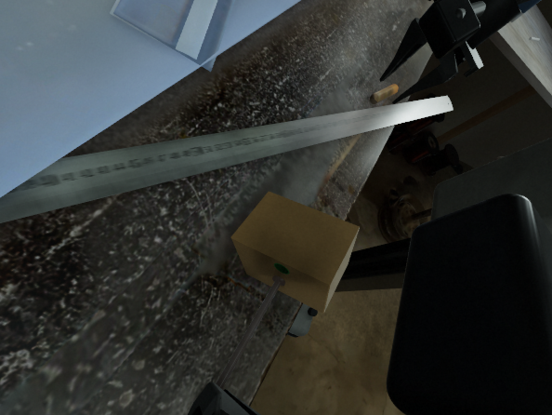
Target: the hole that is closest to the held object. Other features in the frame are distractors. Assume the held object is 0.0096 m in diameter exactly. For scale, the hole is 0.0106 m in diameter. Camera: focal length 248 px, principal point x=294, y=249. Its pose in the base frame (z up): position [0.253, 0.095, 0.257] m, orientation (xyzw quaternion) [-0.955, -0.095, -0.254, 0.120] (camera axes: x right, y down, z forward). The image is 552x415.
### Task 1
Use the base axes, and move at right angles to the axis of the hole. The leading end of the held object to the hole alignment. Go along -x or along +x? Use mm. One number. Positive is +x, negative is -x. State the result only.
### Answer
-3

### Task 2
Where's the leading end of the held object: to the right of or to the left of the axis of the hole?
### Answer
Right

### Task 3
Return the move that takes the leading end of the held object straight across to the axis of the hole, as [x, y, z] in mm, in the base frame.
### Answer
[-3.3, 1.6, 2.2]

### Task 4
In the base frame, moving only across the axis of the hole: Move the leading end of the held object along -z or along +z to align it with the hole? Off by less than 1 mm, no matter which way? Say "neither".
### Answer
+z

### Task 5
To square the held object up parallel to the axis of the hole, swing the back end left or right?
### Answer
Left

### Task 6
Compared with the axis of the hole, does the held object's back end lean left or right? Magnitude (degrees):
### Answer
Right, 3°

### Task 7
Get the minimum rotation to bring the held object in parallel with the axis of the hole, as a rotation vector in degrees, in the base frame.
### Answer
[3, -1, -2]

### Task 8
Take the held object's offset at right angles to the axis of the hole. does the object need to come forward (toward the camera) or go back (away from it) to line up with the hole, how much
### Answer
forward, 3 mm

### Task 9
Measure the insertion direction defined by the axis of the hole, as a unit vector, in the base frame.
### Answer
[0.44, 0.90, 0.00]
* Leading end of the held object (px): x=280, y=278
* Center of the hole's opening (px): x=281, y=268
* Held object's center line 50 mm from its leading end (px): x=240, y=349
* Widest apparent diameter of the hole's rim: 16 px
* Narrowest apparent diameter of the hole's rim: 6 px
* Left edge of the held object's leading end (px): x=274, y=275
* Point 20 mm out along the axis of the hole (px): x=265, y=293
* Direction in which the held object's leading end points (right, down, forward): [0.43, -0.76, 0.49]

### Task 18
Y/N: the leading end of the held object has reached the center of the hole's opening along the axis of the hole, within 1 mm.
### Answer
No
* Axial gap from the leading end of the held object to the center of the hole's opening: 5 mm
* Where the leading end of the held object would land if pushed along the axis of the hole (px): x=284, y=272
